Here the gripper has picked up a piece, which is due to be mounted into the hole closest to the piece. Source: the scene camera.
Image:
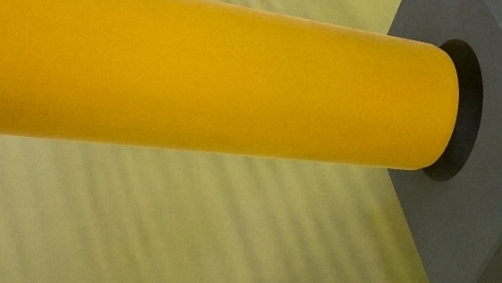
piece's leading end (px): x=431, y=108
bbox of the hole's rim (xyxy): [413, 38, 483, 182]
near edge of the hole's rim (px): x=481, y=114
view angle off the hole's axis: 62 degrees
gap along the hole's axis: 1.7 mm
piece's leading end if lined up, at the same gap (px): x=437, y=109
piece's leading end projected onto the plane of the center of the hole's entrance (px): x=439, y=109

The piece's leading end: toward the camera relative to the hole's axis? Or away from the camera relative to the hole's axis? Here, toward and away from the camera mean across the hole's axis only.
away

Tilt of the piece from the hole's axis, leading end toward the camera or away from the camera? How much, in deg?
away, 1 degree

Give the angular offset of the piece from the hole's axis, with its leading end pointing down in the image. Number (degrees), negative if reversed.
+1
